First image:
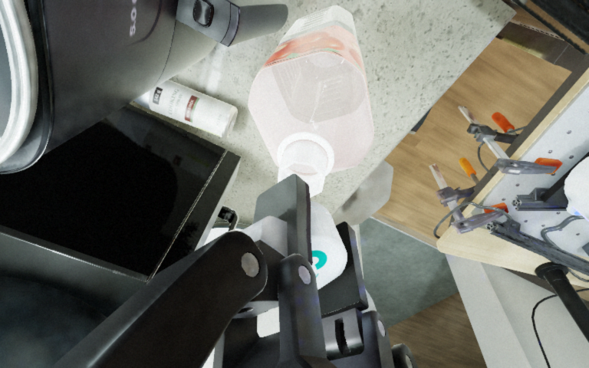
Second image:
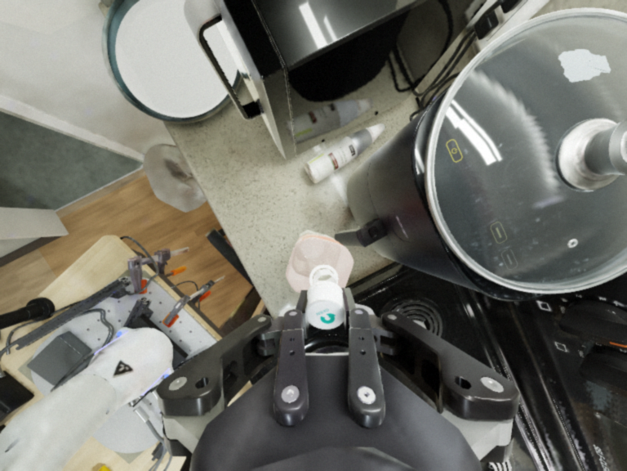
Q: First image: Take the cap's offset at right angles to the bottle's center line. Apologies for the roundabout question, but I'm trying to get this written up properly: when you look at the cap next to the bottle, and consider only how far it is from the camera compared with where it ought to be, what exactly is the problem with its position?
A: It's too far from the camera

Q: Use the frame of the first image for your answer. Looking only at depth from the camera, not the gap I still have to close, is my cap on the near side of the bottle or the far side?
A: It's on the far side.

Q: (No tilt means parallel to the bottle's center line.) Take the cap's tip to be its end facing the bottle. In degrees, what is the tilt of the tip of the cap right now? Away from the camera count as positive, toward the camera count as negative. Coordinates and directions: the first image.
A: +9°

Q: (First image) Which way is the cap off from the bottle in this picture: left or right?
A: right

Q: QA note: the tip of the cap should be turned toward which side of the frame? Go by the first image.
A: Right
